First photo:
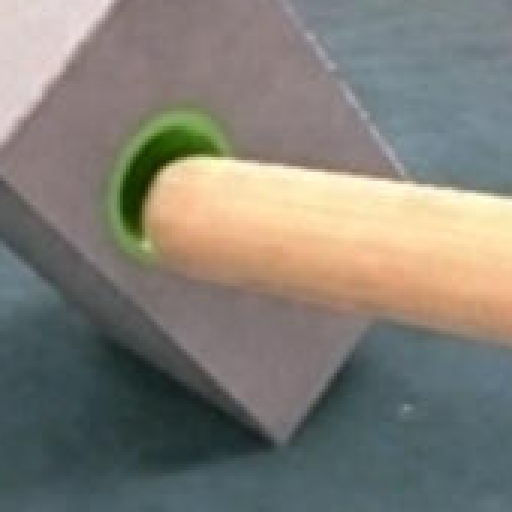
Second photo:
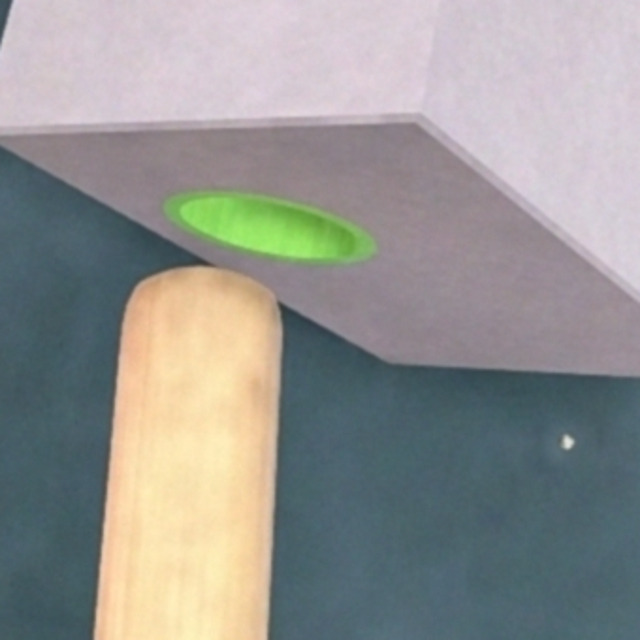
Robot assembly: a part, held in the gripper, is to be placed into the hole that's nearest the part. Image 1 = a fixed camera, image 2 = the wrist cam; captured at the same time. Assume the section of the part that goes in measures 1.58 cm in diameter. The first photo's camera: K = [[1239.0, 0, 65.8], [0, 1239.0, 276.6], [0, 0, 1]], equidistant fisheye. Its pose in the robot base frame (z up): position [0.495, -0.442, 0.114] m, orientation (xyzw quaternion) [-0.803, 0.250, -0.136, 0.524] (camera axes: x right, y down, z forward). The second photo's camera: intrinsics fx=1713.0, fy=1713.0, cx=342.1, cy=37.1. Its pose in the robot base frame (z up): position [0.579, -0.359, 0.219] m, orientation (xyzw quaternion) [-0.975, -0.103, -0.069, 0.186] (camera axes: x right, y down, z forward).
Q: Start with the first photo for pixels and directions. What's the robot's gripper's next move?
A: Swing the part's rear end 11° down in the image, pivoting on its leading end. Move the part 3 mm up in the image and 4 mm away from the camera. Then slide it straight in.
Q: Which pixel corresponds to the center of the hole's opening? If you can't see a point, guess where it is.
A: [173, 189]
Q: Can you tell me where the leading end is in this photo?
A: [174, 212]
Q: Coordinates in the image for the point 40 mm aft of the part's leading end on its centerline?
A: [421, 252]
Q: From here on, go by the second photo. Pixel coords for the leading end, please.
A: [206, 283]
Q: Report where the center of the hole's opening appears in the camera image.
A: [270, 229]
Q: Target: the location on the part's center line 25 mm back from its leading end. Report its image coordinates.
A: [186, 539]
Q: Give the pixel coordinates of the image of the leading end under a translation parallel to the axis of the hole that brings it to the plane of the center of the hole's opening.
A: [220, 218]
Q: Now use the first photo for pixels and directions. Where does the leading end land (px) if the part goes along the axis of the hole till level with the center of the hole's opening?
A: [144, 198]
